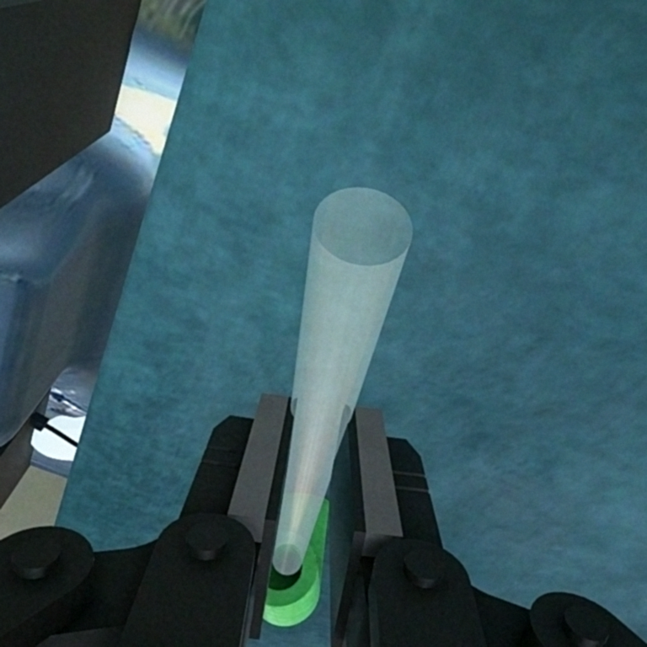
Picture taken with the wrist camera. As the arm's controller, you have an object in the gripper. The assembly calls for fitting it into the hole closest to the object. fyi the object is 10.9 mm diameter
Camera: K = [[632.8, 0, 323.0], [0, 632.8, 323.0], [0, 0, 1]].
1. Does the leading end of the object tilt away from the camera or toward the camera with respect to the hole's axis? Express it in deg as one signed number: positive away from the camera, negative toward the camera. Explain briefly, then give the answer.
Leading end at x=287, y=559
50 mm back along its center line: x=294, y=526
If it were straight, that would be at x=276, y=508
The difference has a component of 21.8 px toward the camera
At about 3.24 px/mm, that's 21.8 / 3.24 = 6.7 mm
Its rear end leans asin(6.7 / 50) = 8° that way, so its leading end points away from the camera
Answer: 8
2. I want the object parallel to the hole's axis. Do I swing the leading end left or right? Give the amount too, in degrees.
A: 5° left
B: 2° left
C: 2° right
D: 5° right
D
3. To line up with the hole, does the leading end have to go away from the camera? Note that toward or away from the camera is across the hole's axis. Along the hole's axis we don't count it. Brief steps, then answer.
Leading end at x=287, y=559, hole at x=279, y=566
Gap along the axis ≈ 4.3 mm
Pushed straight in, it lands at x=288, y=562
Its miss has a component of 1.8 px away from the camera
Scale that way ≈ 2.74 px/mm
Offset = 1.8 / 2.74 = 0.7 mm
Answer: No
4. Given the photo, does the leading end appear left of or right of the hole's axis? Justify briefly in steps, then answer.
Leading end at x=287, y=559, hole at x=279, y=566
Gap along the axis ≈ 4.3 mm
Pushed straight in, it lands at x=288, y=562
Its miss has a component of 9.1 px right
Scale that way ≈ 2.74 px/mm
Offset = 9.1 / 2.74 = 3.3 mm
Answer: Right
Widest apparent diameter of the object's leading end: 32 px
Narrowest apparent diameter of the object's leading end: 30 px
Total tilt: 9°
